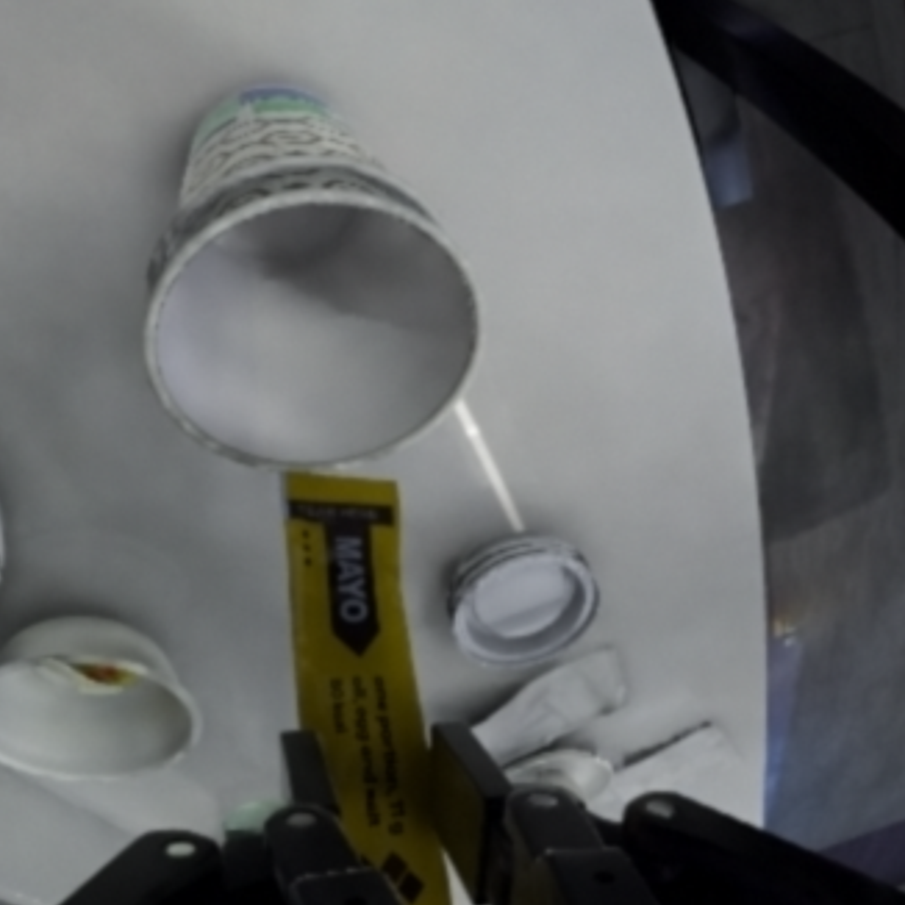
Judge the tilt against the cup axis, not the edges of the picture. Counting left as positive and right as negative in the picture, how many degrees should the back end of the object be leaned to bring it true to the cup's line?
-3°
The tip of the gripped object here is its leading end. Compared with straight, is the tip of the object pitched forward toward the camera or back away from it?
The tip is pitched forward toward the camera.
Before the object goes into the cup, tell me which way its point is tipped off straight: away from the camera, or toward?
Toward
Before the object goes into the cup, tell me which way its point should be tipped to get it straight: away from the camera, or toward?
Away
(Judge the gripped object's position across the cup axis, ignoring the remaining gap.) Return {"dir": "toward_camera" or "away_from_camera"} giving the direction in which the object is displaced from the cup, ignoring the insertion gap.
{"dir": "away_from_camera"}
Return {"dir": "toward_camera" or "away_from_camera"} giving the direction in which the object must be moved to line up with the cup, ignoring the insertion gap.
{"dir": "toward_camera"}
